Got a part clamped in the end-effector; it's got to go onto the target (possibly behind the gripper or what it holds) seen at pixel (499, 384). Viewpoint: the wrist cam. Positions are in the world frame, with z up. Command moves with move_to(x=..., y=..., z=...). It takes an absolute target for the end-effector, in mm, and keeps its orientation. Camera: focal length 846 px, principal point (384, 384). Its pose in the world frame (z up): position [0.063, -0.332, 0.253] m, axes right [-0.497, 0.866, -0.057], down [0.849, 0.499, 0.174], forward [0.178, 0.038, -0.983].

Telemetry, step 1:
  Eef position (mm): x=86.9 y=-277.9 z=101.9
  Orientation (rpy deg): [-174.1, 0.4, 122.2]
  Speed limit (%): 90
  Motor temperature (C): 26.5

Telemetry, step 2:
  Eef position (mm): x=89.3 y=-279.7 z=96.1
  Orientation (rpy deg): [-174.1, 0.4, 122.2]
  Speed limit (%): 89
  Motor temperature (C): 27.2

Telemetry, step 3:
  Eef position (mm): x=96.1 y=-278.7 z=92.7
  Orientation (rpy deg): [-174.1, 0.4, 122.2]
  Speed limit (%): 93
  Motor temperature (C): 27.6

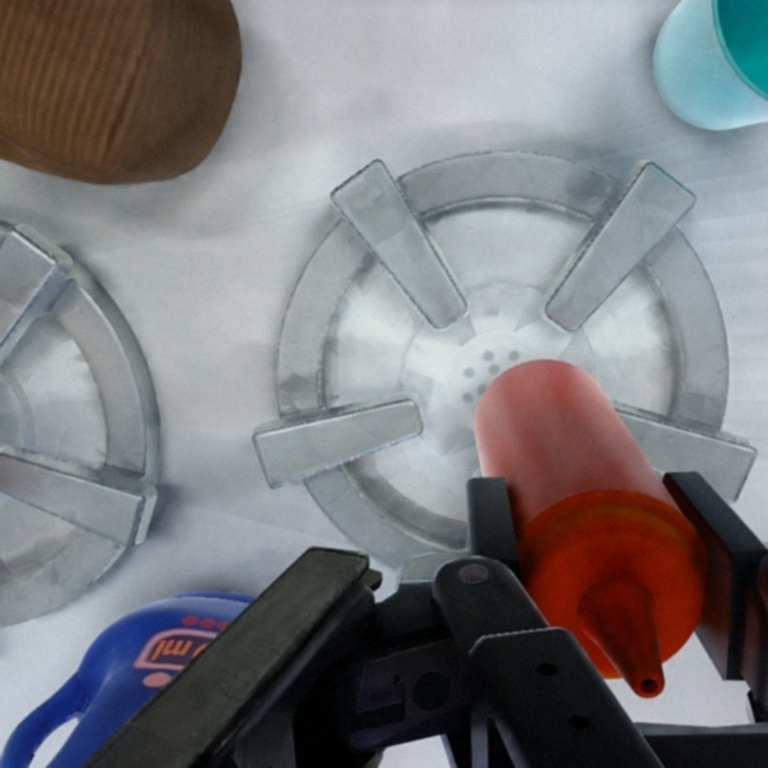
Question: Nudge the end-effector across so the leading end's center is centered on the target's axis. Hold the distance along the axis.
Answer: move_to(x=95.0, y=-290.6, z=92.7)

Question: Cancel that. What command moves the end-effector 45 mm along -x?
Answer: move_to(x=51.1, y=-278.7, z=92.7)

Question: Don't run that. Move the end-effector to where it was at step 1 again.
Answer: move_to(x=86.9, y=-277.9, z=101.9)
